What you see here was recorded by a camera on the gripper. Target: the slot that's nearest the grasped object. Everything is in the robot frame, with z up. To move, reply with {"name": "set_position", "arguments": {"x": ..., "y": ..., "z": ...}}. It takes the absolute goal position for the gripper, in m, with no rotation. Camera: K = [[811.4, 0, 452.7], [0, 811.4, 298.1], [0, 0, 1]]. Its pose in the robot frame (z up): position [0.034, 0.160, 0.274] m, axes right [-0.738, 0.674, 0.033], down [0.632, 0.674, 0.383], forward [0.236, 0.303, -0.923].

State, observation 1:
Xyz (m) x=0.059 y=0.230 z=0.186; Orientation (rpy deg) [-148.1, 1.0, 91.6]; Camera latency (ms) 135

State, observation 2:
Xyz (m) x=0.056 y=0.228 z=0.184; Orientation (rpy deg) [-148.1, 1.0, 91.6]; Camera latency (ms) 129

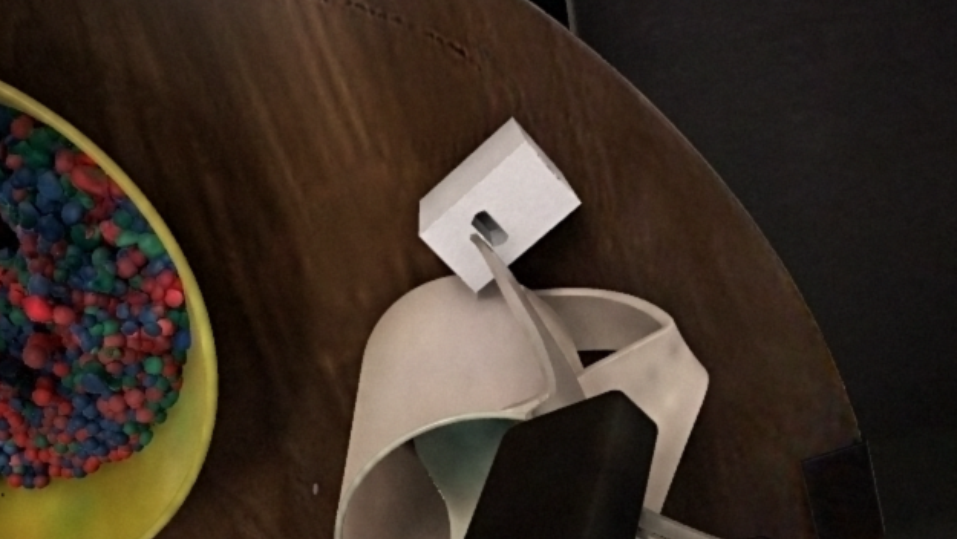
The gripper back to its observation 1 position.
{"name": "set_position", "arguments": {"x": 0.059, "y": 0.230, "z": 0.186}}
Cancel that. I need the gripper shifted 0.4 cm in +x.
{"name": "set_position", "arguments": {"x": 0.060, "y": 0.228, "z": 0.184}}
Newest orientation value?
[-148.1, 1.0, 91.6]
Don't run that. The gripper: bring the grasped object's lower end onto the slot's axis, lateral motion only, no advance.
{"name": "set_position", "arguments": {"x": 0.054, "y": 0.231, "z": 0.184}}
